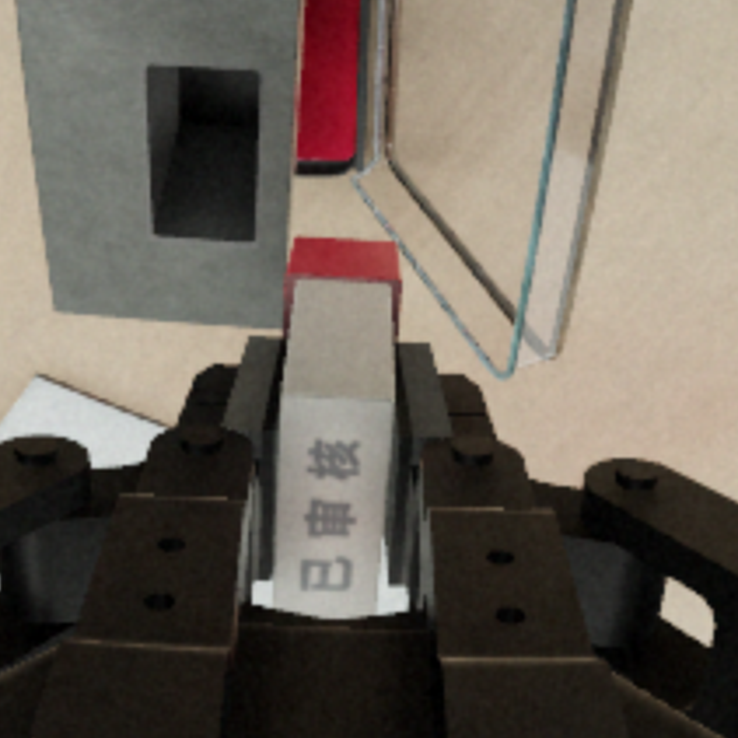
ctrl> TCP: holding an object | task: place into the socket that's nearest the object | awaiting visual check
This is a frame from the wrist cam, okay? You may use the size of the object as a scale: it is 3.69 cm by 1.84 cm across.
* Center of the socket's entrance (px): [202, 158]
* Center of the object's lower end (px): [339, 336]
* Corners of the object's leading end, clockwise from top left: [293, 235], [398, 241], [383, 430], [284, 424]
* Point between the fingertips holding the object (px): [336, 416]
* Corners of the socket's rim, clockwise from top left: [144, 64], [260, 70], [255, 243], [152, 235]
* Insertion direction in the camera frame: [0.03, -0.58, 0.82]
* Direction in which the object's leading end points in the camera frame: [0.04, -0.18, 0.98]
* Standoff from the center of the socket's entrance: 18.0 mm
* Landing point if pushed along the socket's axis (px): [341, 269]

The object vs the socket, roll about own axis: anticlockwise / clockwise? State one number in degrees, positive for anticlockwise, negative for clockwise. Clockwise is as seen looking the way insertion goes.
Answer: 1

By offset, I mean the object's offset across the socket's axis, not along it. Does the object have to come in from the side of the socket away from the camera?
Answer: Yes

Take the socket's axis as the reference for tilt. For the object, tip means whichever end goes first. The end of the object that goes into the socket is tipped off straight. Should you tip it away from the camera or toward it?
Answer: toward

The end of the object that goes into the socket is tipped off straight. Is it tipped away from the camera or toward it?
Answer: away

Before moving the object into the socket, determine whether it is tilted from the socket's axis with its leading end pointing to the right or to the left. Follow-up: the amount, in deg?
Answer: Right, 3°

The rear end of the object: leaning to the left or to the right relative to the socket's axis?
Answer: Left
